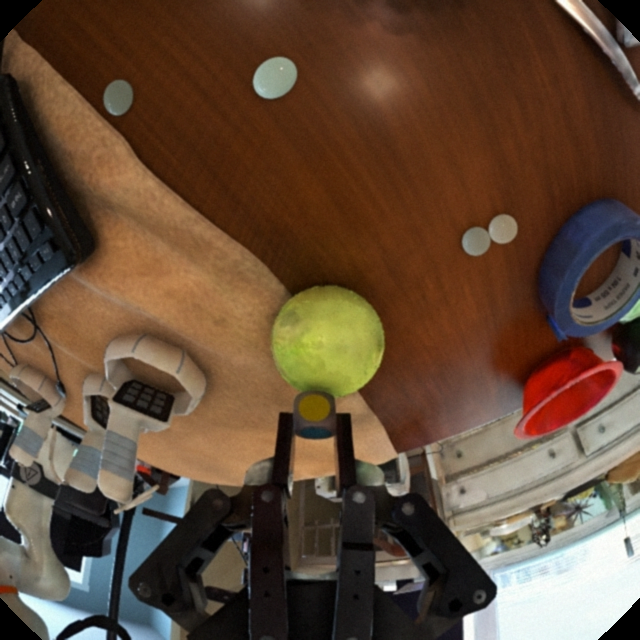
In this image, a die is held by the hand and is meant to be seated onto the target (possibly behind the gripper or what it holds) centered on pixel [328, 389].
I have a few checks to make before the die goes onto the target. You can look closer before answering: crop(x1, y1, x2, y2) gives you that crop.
crop(260, 360, 360, 460)
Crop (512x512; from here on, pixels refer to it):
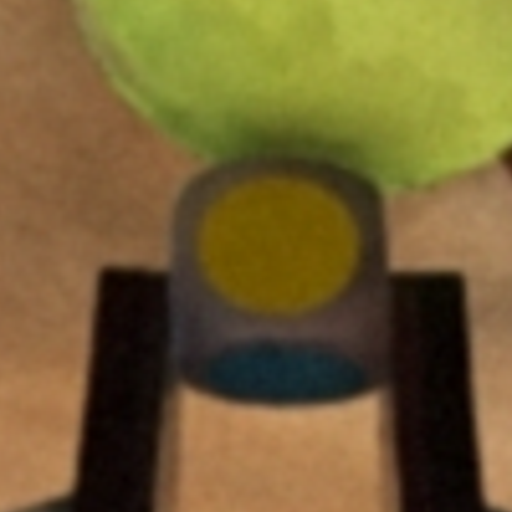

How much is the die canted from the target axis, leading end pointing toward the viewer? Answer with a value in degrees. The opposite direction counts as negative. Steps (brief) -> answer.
Leading end at (281, 199)
10 mm back along its center line: (280, 289)
If it were straight, that would be at (279, 287)
The difference has a component of 2.8 px away from the viewer
At about 4.79 px/mm, that's 2.8 / 4.79 = 0.6 mm
Its tail end leans asin(0.6 / 10) = 3° that way, so its leading end points toward the viewer
Final answer: 3

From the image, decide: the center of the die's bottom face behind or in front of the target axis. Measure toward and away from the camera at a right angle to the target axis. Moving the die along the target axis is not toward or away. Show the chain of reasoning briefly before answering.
Leading end at (281, 199), target at (349, 150)
Gap along the axis ≈ 3.0 mm
Pushed straight on, it lands at (281, 173)
Its miss has a component of 23.1 px away from the viewer
Scale that way ≈ 5.37 px/mm
Offset = 23.1 / 5.37 = 4.3 mm
Final answer: Behind
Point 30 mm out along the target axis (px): (354, 431)
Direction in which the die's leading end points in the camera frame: [0.00, -0.73, 0.69]
